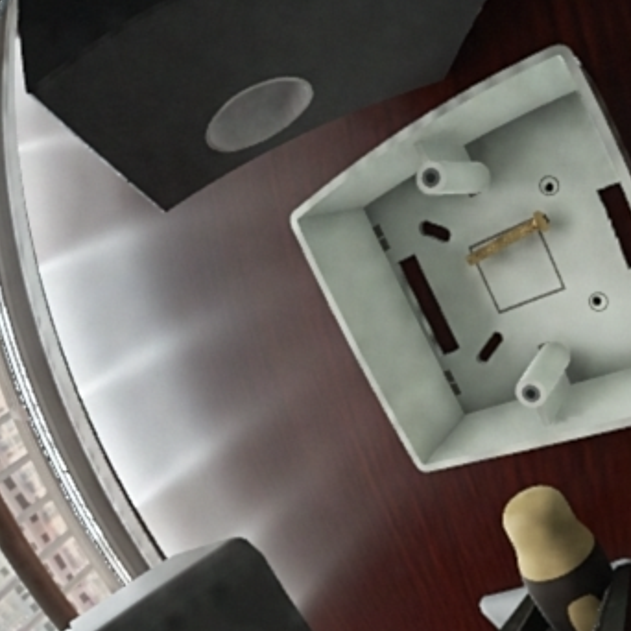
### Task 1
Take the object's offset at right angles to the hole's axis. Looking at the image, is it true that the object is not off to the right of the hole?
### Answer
No
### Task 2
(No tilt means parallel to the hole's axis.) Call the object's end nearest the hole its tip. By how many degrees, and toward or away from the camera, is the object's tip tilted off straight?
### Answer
4 degrees, away from the camera.
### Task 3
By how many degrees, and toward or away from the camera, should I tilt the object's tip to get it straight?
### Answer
4 degrees, toward the camera.
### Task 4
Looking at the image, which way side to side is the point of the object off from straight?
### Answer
Right
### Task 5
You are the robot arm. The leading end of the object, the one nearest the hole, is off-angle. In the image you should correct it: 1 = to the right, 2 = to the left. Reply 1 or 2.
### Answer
2
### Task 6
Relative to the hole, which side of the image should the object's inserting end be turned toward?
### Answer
Left
